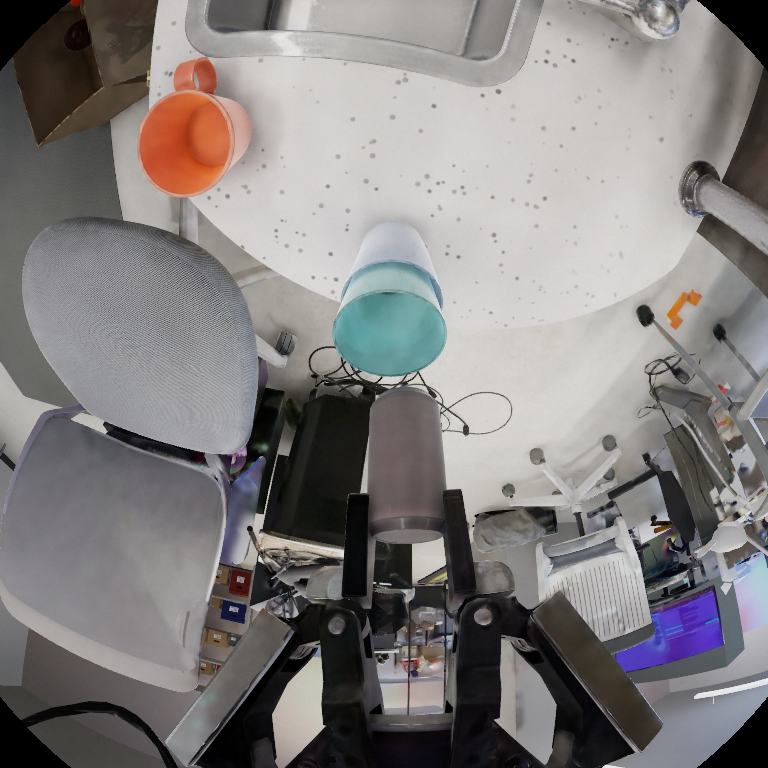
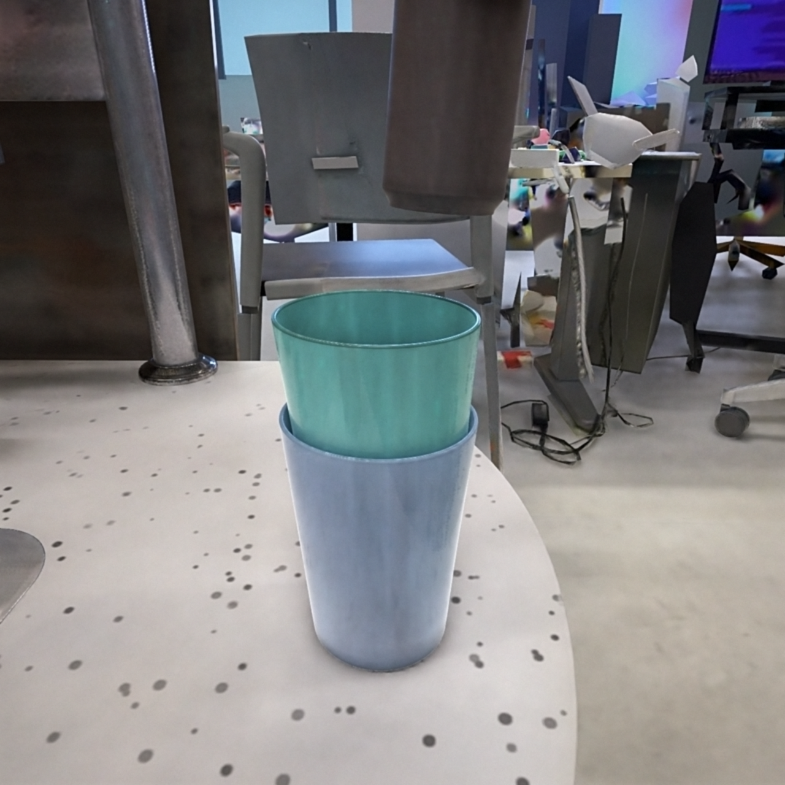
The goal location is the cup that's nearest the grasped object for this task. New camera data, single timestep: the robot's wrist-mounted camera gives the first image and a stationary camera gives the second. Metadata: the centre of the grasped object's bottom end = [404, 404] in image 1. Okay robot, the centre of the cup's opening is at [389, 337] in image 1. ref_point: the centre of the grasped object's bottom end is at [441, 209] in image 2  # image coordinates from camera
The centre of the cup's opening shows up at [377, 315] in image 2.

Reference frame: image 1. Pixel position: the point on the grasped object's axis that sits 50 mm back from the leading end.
[407, 526]

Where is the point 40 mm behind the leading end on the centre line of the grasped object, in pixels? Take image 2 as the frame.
[461, 7]

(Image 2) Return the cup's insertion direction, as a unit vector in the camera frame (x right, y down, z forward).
[0.00, 0.92, 0.39]

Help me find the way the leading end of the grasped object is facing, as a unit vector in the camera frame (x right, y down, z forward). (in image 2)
[-0.08, 0.93, 0.36]

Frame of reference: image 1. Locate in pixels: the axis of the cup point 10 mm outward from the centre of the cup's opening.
[389, 354]

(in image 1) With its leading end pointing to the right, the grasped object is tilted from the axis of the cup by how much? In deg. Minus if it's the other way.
-1

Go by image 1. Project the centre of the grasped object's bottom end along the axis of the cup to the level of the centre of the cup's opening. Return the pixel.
[403, 366]

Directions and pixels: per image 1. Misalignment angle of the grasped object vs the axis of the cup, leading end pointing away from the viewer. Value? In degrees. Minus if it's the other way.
-5

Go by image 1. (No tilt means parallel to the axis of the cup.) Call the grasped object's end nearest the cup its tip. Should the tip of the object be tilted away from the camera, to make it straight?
Yes

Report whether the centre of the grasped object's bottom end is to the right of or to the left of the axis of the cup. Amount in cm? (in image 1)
Right, 0.61 cm

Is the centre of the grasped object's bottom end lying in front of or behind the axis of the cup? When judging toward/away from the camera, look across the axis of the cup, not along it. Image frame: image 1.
Behind

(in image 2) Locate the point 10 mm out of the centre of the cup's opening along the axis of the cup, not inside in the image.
[376, 271]

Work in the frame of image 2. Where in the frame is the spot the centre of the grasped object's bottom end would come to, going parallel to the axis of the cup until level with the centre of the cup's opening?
[438, 304]

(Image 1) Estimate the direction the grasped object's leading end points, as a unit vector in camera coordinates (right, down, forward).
[0.01, -0.79, 0.62]
